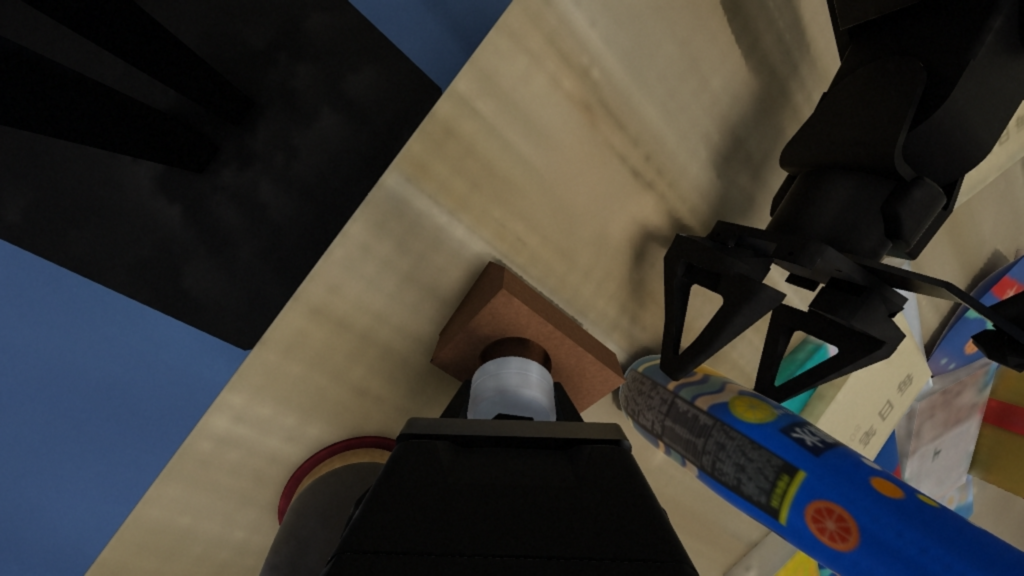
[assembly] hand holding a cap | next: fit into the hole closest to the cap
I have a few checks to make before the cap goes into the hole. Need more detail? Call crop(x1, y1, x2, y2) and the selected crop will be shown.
crop(400, 290, 580, 470)
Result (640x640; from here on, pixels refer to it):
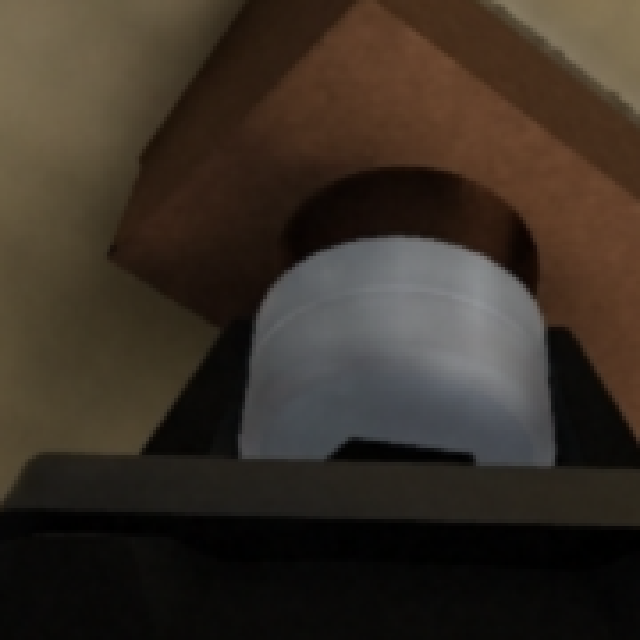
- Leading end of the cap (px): (399, 339)
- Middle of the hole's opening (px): (406, 272)
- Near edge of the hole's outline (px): (410, 166)
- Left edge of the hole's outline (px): (274, 267)
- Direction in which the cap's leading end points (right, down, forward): [0.02, -0.54, 0.84]
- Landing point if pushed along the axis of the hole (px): (403, 233)

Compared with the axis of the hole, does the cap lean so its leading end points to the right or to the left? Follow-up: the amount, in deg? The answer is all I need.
0.6° left

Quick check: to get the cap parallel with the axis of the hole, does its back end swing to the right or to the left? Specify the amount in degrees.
0.6° left

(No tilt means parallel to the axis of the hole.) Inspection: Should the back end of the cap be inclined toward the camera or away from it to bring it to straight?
The back end should be inclined 3.7° toward the camera.

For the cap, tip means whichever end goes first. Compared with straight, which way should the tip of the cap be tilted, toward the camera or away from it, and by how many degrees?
Away from the camera, 3.7°

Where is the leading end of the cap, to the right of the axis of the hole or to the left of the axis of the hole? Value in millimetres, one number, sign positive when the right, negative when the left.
-0.7

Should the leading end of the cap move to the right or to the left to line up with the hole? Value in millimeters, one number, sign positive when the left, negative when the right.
-0.7

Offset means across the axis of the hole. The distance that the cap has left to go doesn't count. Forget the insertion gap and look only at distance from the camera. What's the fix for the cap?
Move it away from the camera.

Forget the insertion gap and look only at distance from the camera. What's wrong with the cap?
Too close to the camera.
